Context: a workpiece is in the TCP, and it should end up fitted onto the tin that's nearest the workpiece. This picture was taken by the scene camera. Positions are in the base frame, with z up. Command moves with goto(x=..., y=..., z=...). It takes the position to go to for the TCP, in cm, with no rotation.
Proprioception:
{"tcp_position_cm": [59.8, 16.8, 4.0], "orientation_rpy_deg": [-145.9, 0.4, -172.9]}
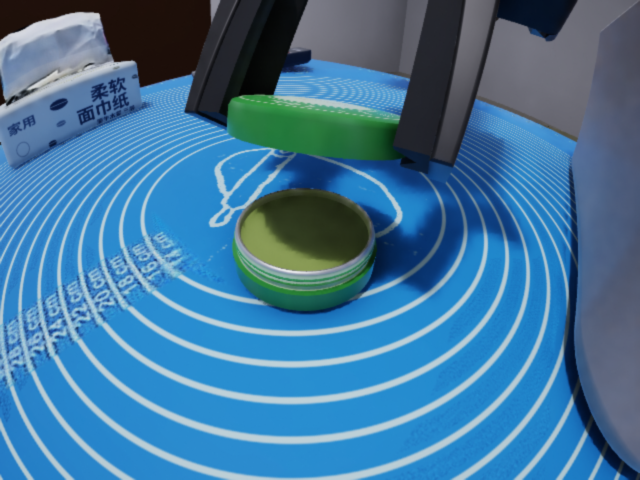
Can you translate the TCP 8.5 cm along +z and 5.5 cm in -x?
goto(x=54.3, y=16.8, z=12.5)
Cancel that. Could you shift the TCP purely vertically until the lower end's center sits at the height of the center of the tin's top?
goto(x=59.8, y=16.8, z=1.5)
